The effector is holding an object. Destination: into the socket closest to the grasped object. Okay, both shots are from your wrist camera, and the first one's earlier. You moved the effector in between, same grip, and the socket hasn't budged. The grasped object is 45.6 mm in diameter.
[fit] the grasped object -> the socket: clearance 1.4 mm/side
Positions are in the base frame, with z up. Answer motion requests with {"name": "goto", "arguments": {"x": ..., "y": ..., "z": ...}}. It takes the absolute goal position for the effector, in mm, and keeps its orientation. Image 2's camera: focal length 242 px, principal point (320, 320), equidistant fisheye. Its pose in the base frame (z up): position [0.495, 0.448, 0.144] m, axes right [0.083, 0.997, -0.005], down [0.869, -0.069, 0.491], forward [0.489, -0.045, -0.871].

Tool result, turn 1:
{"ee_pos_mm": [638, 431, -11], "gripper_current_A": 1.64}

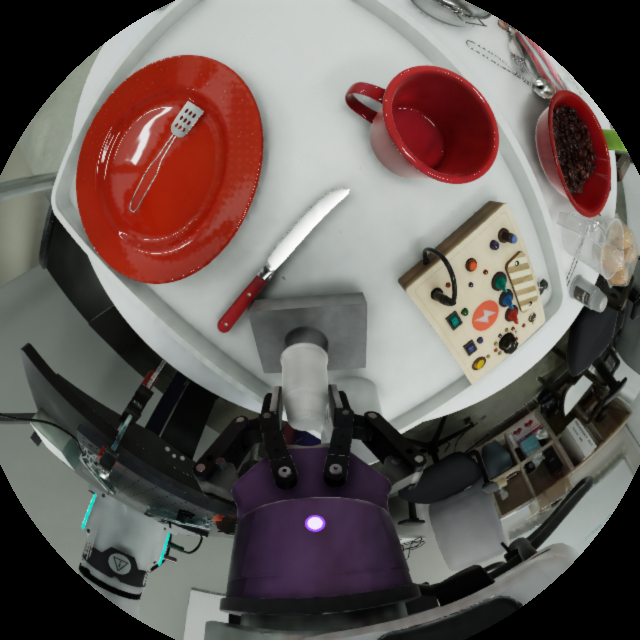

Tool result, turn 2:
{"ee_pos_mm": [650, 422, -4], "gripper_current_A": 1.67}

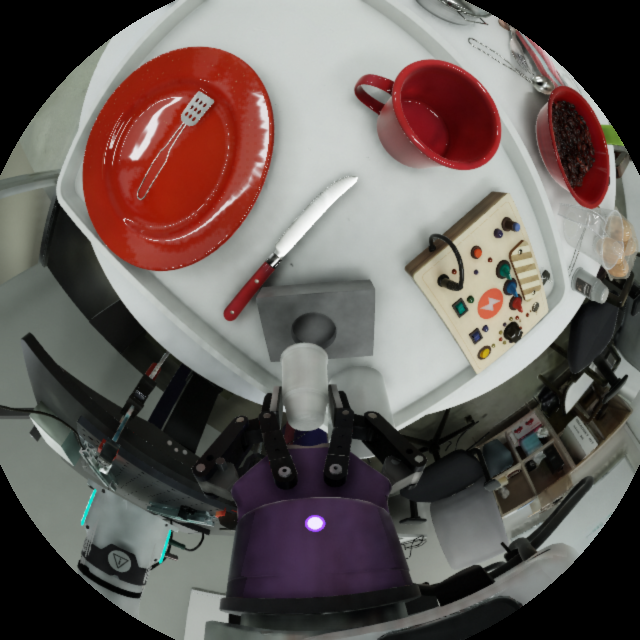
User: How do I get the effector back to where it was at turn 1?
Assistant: {"name": "goto", "arguments": {"x": 638, "y": 431, "z": -11}}
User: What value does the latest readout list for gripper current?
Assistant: 1.67 A
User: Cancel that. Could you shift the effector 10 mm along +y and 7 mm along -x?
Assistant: {"name": "goto", "arguments": {"x": 643, "y": 432, "z": -4}}
